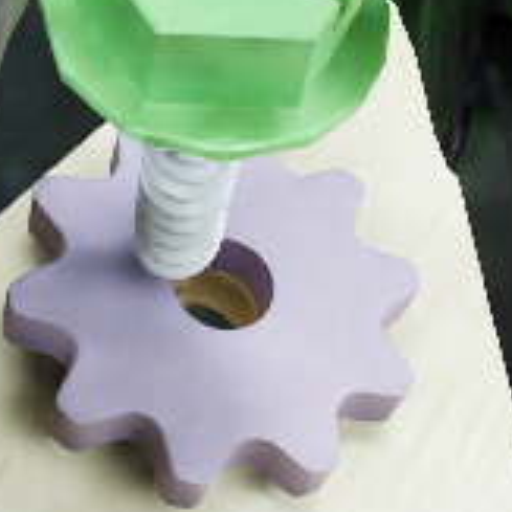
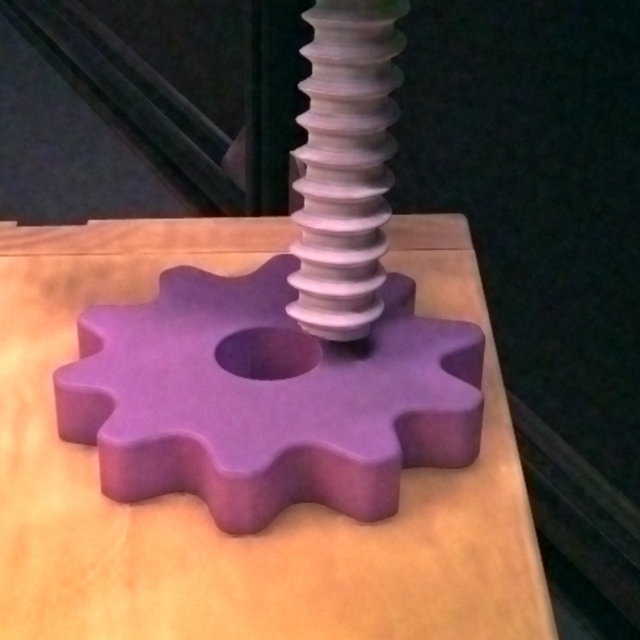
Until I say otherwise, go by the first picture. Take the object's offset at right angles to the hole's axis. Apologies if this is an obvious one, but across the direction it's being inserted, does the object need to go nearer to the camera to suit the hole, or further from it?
nearer
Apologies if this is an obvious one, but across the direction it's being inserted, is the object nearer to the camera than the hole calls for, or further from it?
further
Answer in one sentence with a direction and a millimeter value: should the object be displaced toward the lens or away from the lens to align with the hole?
It should be displaced 1.0 mm toward the lens.
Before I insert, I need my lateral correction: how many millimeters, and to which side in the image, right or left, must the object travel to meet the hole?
7.6 mm, right
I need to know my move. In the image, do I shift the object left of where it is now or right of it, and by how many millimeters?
Right of it, 7.6 mm
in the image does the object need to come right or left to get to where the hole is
right
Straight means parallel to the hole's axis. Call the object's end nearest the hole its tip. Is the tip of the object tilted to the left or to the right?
The tip is tilted to the right.
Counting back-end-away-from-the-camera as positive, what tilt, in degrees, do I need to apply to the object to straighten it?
5.0 degrees
